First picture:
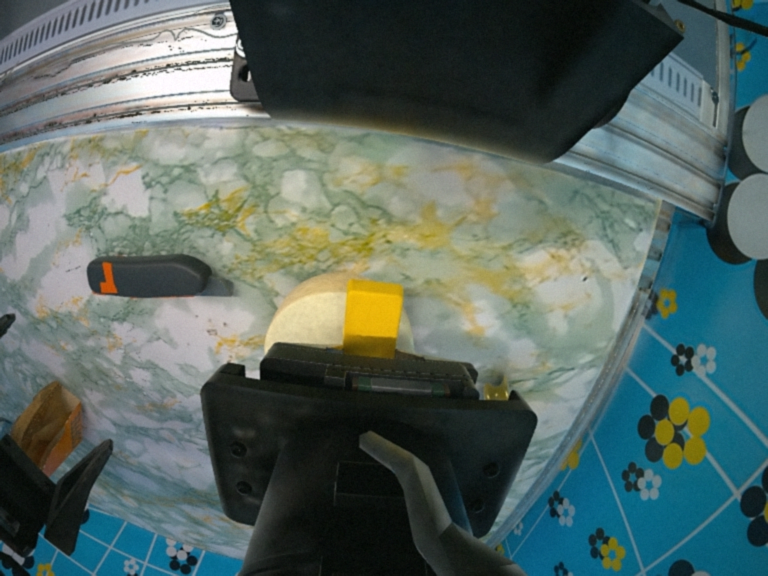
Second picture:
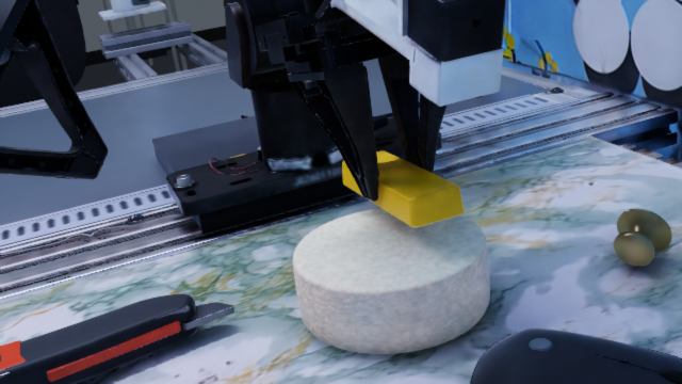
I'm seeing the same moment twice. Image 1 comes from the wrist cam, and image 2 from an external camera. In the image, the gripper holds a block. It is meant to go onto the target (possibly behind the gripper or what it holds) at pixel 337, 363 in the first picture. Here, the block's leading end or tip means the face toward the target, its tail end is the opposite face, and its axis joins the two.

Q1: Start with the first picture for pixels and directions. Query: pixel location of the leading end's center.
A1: (367, 354)
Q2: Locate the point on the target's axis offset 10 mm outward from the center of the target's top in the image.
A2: (336, 372)
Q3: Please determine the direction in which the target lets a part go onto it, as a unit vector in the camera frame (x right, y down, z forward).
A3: [-0.02, -0.40, 0.92]
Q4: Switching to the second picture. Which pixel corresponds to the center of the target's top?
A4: (387, 243)
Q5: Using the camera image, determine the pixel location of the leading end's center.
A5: (399, 198)
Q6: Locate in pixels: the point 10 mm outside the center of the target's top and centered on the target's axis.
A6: (385, 226)
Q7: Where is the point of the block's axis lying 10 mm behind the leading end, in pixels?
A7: (396, 180)
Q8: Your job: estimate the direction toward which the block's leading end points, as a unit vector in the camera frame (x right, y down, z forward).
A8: [0.14, 0.94, 0.31]
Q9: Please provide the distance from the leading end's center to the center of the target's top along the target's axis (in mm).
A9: 14.6 mm
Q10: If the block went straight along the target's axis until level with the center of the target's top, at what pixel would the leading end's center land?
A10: (401, 222)
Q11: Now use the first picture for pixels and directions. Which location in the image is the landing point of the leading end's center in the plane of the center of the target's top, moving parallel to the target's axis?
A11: (367, 341)
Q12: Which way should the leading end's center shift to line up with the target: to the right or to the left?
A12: left
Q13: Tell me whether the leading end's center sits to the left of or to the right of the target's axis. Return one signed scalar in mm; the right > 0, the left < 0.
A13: +17.5
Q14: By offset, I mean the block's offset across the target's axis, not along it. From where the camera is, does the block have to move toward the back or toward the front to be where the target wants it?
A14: back
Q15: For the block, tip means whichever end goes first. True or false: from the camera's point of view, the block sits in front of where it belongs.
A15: True
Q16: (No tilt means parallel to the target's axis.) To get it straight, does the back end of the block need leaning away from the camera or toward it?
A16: Away from the camera
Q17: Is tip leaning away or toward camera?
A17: away
